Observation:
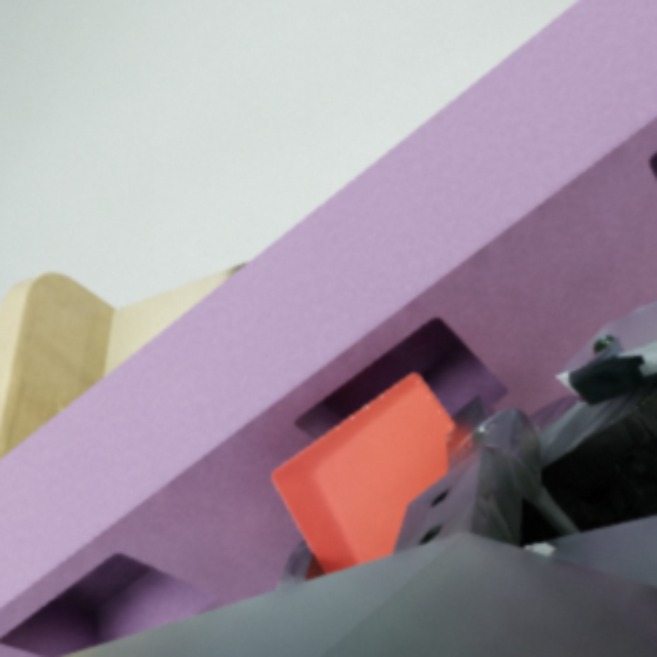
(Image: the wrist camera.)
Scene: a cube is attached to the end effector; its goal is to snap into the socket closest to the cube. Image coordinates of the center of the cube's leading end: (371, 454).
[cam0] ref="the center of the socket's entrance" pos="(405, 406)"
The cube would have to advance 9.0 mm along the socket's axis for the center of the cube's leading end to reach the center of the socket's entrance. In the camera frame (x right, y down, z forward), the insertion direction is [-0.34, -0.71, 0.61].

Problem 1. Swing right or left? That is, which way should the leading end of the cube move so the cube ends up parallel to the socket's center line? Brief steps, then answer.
Leading end at (371, 454)
10 mm back along its center line: (398, 497)
If it were straight, that would be at (391, 498)
The difference has a component of 6.0 px right
At about 5.89 px/mm, that's 6.0 / 5.89 = 1.0 mm
Its rear end leans asin(1.0 / 10) = 6° that way, so its leading end points left
=> Right

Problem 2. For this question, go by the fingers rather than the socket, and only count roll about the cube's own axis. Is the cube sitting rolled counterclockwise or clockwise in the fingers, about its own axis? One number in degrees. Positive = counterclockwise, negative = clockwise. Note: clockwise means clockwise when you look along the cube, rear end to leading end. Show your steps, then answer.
Across its leading end, its midline runs from (302, 503) to (440, 405)
Square in the fingers, that would run from (307, 506) to (436, 400)
So it's rolled about 8° clockwise
=> -8

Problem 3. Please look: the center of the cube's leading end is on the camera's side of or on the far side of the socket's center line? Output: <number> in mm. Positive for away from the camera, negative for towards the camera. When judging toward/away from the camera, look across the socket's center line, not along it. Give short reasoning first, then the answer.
Leading end at (371, 454), socket at (405, 406)
Gap along the axis ≈ 9.0 mm
Pushed straight in, it lands at (353, 417)
Its miss has a component of 13.7 px towards the camera
Scale that way ≈ 3.33 px/mm
Offset = 13.7 / 3.33 = 4.1 mm
=> -4.1

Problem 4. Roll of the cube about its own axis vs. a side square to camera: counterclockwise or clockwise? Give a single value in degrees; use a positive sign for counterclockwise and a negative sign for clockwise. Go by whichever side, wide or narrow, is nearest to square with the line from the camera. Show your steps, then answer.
Across its leading end, its midline runs from (302, 503) to (440, 405)
Square to the camera, that would run from (299, 500) to (442, 408)
So it's rolled about 5° counterclockwise
=> 5

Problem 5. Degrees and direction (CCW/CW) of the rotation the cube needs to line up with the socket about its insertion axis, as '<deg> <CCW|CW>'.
8 CCW

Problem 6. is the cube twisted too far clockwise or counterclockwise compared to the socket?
clockwise

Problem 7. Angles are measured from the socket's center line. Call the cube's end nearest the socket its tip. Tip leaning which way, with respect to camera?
Toward the camera.
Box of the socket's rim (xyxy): [291, 314, 510, 485]
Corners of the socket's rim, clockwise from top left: (291, 422), (437, 314), (510, 392), (379, 485)
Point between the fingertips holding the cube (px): (425, 516)
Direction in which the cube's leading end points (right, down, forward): [-0.45, -0.70, 0.55]
